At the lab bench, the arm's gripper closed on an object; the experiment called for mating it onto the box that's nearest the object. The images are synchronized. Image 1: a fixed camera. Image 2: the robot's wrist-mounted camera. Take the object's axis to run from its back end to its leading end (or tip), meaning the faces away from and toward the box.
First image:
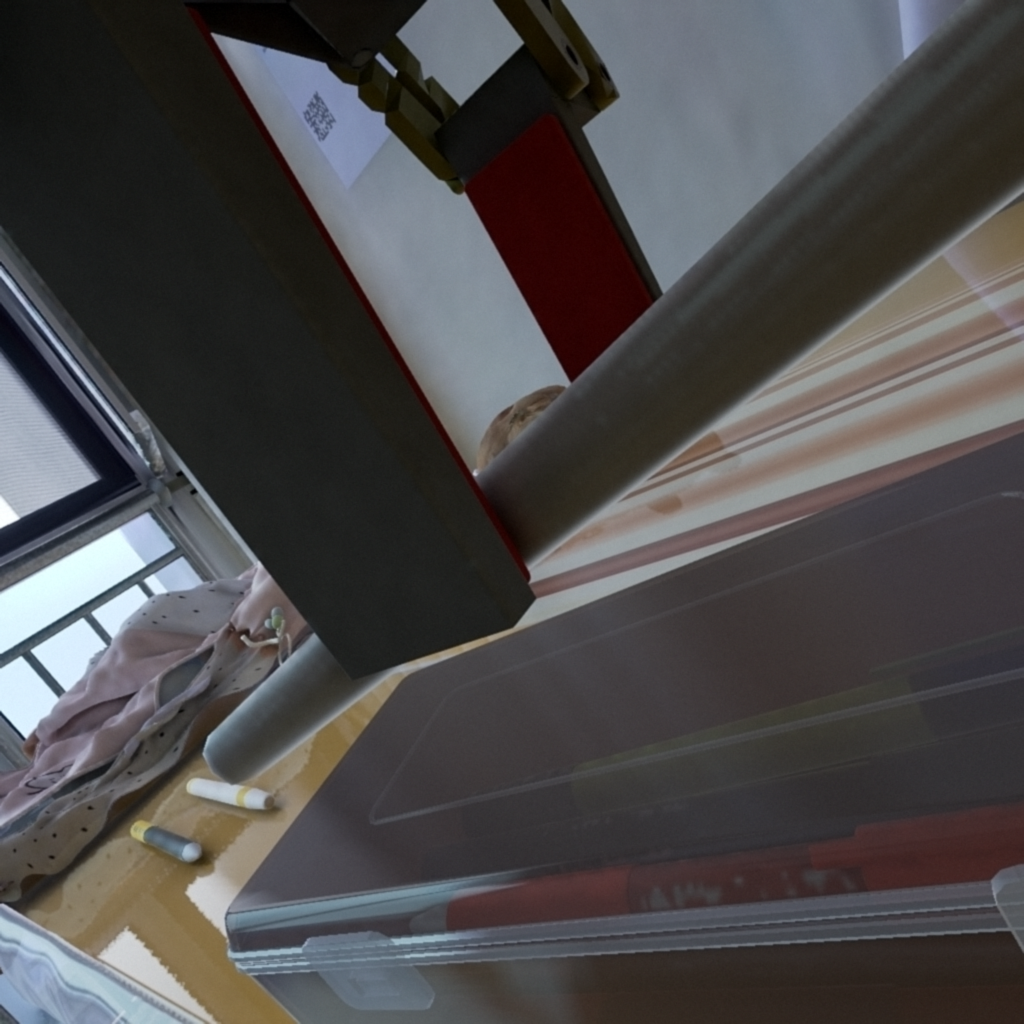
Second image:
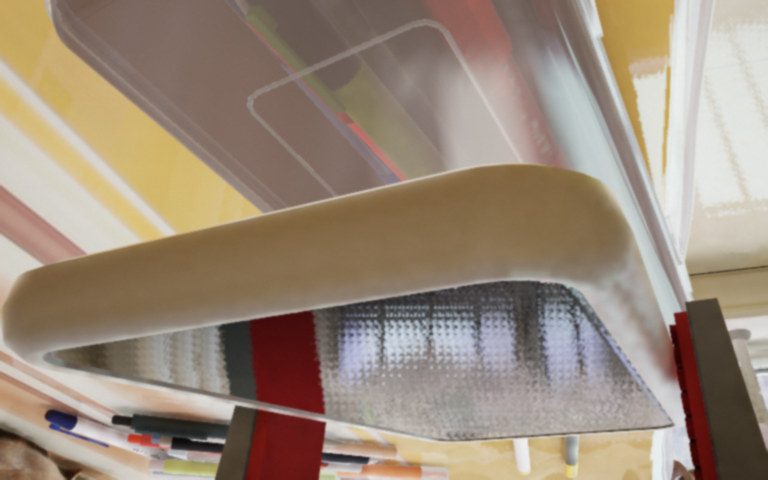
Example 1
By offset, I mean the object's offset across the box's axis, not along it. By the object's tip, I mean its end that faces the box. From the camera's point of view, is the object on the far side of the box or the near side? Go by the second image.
The near side

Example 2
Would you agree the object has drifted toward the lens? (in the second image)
Yes

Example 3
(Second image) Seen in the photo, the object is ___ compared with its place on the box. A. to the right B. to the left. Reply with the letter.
B

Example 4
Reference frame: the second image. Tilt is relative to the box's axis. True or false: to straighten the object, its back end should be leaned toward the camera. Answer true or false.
true

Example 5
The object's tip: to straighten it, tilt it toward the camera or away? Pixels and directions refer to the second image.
Away, by 12°.

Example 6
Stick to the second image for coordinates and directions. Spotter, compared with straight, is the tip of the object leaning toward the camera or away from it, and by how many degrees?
Toward the camera, 12°
